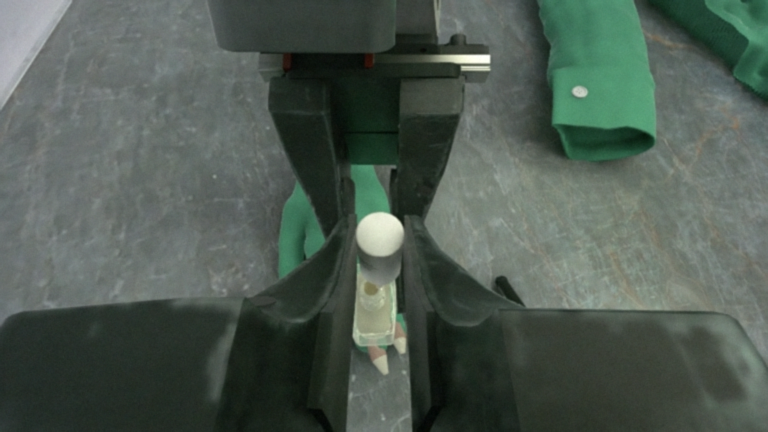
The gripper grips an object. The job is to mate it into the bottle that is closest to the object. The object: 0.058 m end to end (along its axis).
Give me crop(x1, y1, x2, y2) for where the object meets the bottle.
crop(330, 210, 430, 310)
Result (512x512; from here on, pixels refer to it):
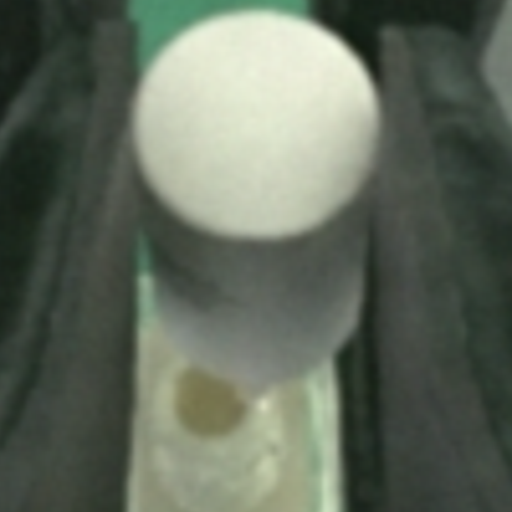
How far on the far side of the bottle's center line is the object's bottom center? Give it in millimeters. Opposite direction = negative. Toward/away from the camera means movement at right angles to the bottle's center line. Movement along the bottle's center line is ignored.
0
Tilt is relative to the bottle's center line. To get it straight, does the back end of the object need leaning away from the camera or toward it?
Away from the camera
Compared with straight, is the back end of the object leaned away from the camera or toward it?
Toward the camera
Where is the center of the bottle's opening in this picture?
(211, 396)
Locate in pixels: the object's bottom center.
(259, 388)
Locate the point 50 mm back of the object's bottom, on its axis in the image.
(255, 168)
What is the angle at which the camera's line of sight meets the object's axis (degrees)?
16 degrees
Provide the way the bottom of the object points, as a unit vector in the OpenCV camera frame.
[0.00, 0.43, 0.90]
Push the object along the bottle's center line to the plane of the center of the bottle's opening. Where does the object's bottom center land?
(259, 397)
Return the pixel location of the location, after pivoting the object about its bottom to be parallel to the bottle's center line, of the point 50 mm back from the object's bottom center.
(243, 123)
